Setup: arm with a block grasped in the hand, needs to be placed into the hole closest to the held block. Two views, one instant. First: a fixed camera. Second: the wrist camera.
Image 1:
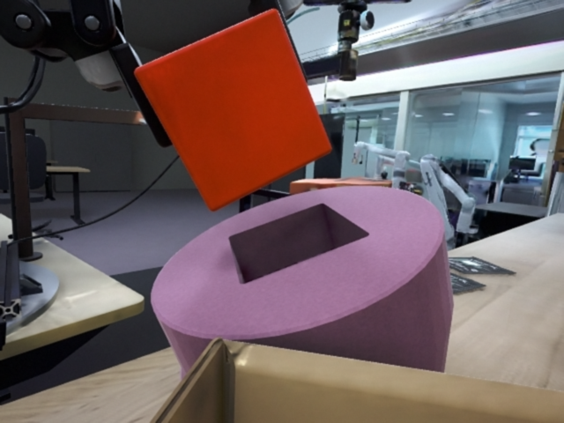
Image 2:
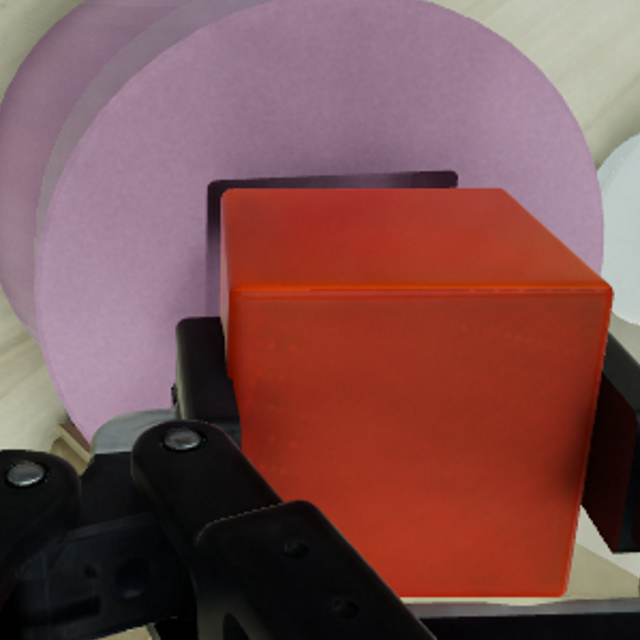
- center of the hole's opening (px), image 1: (289, 236)
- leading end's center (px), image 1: (262, 174)
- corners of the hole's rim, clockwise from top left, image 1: (227, 236), (322, 202), (371, 234), (240, 285)
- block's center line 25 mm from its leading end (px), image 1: (236, 120)
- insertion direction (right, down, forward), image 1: [0.27, 0.91, 0.32]
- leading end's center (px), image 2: (355, 318)
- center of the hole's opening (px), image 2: (327, 293)
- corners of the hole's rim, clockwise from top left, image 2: (205, 180), (458, 169), (435, 393), (205, 408)
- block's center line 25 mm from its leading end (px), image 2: (376, 374)
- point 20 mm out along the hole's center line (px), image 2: (352, 331)
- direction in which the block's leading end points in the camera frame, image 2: [0.02, -0.37, 0.93]
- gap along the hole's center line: 29.2 mm
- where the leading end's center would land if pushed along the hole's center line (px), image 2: (317, 263)
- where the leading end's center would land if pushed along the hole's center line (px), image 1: (280, 232)
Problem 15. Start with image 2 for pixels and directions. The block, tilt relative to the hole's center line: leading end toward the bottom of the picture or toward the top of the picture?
down
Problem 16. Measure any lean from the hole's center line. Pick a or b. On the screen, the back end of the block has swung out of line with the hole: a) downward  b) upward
b
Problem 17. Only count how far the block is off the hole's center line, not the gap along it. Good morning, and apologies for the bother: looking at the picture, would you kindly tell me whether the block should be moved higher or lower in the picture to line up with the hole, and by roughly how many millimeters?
Lower, by 7.1 mm
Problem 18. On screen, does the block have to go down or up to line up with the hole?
Down
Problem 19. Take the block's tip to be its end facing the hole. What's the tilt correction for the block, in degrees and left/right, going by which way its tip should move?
8° left
